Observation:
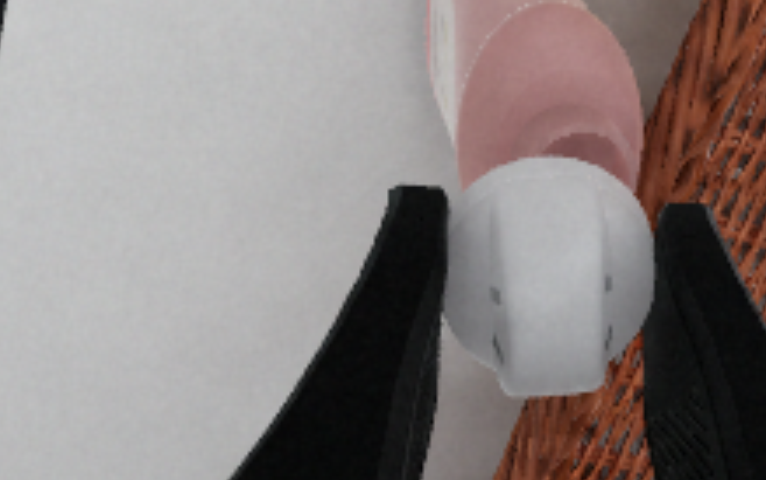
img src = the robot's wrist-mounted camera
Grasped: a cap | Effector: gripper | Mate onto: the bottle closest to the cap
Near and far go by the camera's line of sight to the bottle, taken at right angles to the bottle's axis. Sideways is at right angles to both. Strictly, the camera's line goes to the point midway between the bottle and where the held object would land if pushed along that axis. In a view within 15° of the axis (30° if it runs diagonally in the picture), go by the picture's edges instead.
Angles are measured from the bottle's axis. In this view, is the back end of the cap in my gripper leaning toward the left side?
Yes
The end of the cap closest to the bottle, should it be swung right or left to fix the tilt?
It should be swung left.
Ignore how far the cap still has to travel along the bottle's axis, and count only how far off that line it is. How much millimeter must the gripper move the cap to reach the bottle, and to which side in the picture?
8.6 mm to the right
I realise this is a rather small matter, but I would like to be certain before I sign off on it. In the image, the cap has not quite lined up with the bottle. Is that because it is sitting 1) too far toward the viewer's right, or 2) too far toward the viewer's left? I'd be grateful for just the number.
2
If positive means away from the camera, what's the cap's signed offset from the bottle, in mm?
-5.8 mm
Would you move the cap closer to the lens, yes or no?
No
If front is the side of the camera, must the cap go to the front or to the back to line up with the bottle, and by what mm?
To the back, 5.8 mm.
